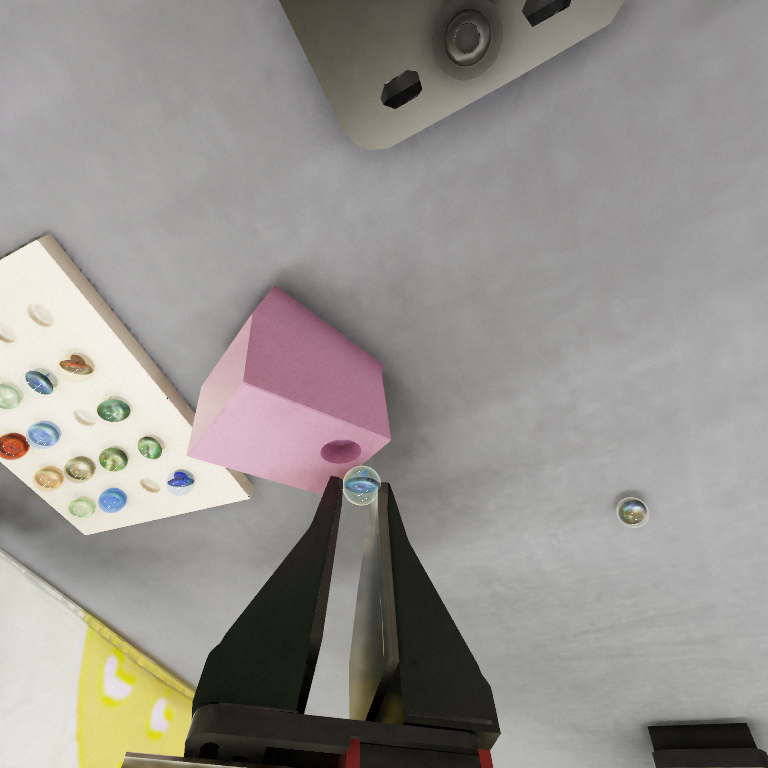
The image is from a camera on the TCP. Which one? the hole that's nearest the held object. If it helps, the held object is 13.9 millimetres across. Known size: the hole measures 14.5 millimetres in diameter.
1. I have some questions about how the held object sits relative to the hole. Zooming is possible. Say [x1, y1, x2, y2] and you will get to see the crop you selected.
[260, 400, 420, 560]
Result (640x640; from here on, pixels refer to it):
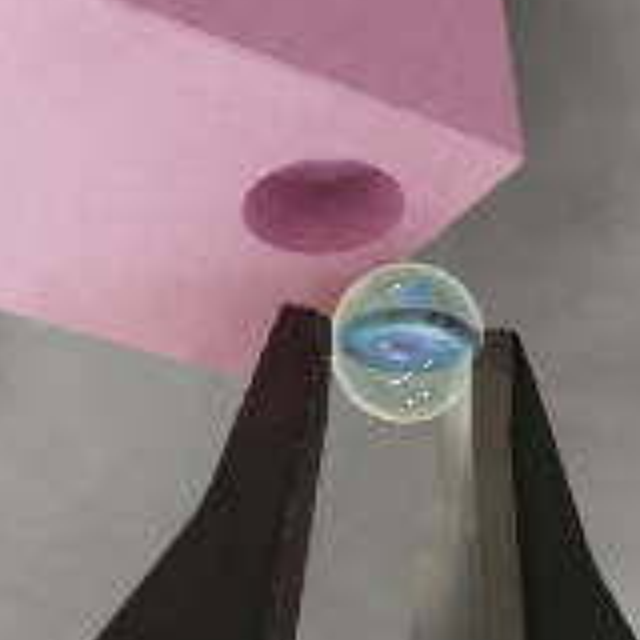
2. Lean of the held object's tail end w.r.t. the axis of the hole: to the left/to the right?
Left
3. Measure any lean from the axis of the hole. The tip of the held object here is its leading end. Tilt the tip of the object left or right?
Left
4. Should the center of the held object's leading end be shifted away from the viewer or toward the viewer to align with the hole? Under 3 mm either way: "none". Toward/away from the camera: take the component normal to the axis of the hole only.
Toward
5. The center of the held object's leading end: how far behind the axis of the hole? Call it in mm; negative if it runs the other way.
9
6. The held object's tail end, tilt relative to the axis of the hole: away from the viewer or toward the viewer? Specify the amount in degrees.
Away, 4°
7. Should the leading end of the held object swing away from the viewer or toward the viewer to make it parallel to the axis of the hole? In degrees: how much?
Away, 4°
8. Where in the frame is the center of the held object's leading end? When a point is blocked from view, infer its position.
(408, 272)
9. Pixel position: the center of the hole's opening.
(324, 208)
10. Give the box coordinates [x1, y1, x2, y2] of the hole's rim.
[241, 158, 405, 254]
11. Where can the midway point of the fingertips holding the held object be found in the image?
(381, 426)
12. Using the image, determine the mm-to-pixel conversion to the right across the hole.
11.3
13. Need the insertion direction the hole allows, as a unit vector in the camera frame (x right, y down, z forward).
[-0.11, -0.72, 0.68]
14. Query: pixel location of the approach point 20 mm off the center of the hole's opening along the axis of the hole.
(334, 409)
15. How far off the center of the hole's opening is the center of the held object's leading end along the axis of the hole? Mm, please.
2 mm
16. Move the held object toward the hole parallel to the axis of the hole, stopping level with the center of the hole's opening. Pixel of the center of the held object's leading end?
(407, 258)
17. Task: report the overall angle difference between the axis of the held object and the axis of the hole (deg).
7°
